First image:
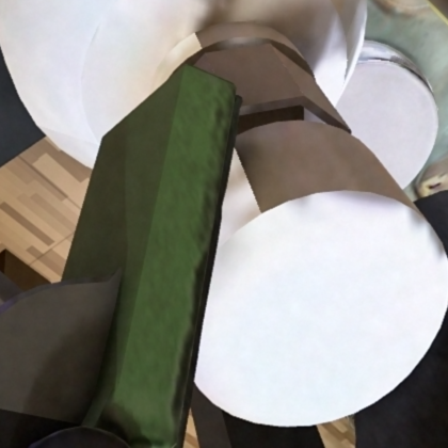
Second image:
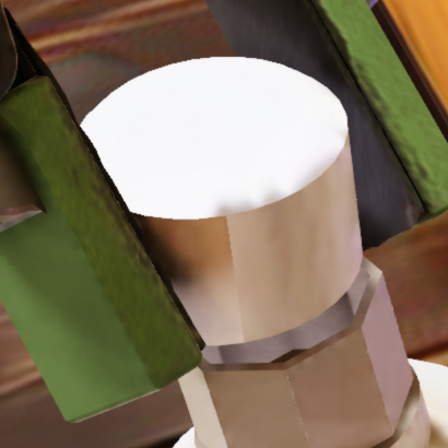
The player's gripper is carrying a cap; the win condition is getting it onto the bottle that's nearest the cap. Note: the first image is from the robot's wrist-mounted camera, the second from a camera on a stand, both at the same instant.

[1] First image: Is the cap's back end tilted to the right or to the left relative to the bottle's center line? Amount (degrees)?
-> left, 1°
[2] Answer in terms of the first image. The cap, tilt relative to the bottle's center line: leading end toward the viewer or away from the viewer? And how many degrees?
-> away, 8°
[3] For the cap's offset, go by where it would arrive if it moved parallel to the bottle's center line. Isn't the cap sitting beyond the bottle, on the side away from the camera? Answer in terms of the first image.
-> Yes
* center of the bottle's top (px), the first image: (268,176)
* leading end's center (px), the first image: (283,226)
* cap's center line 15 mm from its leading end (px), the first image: (313,295)
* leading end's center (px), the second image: (226,263)
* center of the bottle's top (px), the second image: (272,300)
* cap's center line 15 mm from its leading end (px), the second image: (212,161)
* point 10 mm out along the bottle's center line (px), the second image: (251,236)
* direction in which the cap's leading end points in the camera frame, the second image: [0.10, 0.82, 0.56]
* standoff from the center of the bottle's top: 6 mm
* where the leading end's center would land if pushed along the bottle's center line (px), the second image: (239,303)
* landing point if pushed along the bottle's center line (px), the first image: (270,199)
